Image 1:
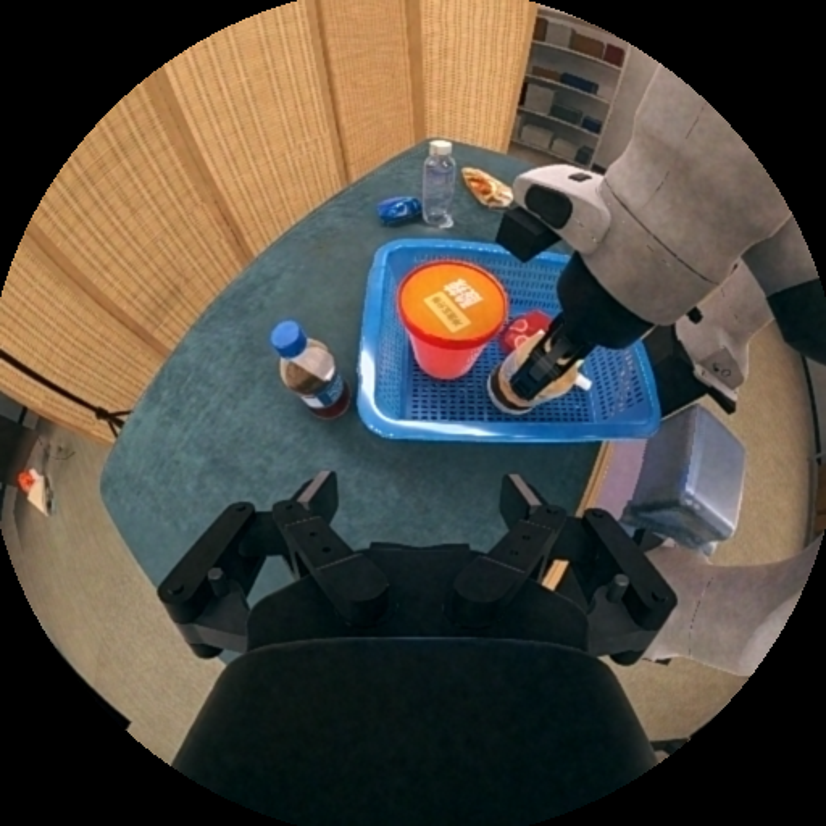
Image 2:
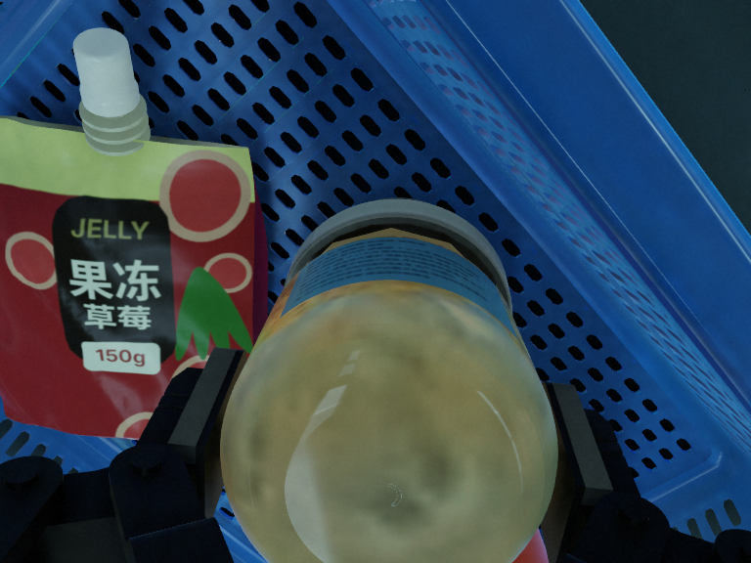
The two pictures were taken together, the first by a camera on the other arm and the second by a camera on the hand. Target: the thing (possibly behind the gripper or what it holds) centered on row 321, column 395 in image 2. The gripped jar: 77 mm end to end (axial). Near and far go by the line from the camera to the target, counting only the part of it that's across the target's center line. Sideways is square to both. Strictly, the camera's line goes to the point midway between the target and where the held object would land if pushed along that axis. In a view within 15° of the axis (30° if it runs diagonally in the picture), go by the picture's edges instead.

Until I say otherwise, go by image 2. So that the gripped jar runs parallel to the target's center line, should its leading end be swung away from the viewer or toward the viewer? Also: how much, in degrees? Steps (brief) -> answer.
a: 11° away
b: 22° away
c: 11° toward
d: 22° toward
Leading end at [391, 337]
50 mm back along its center line: [388, 423]
If it were straight, that would be at [382, 460]
The difference has a component of 34.5 px toward the viewer
At about 3.52 px/mm, that's 34.5 / 3.52 = 9.8 mm
Its back end leans asin(9.8 / 50) = 11° that way, so its leading end points away from the viewer
Final answer: c
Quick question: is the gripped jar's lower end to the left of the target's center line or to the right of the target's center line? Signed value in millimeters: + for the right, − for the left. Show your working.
Leading end at [391, 337], target at [395, 321]
Gap along the axis ≈ 14.0 mm
Pushed straight in, it lands at [392, 311]
Its miss has a component of 3.2 px to the left
Scale that way ≈ 3.34 px/mm
Offset = 3.2 / 3.34 = 1.0 mm
Final answer: -1.0
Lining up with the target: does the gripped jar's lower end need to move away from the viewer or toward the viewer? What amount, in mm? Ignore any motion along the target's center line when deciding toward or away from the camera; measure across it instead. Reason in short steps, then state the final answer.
Image 2: leading end at [391, 337], target at [395, 321]
Image 1: leading end at [522, 381], target at [516, 384]
Let g be the gap along the axis, d the offset away from image 2's camera, and s the offset to the right in image 2
s ≈ -1.0 mm
In image 2 it looks 4.6 mm out along the axis: 0.53 g + 0.85 d = 4.6
In image 1 it looks 3.4 mm across the axis (right is positive): -0.99 d - 0.1 s = 3.4
Solving: g = 14.0 mm, d = -3.3 mm
Final answer: Away, 3.3 mm
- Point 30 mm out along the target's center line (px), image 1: [523, 373]
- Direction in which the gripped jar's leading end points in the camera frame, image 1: [-0.11, 0.18, 0.98]
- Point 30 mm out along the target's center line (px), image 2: [391, 381]
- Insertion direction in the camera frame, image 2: [0.06, -0.48, 0.88]
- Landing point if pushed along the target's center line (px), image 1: [518, 386]
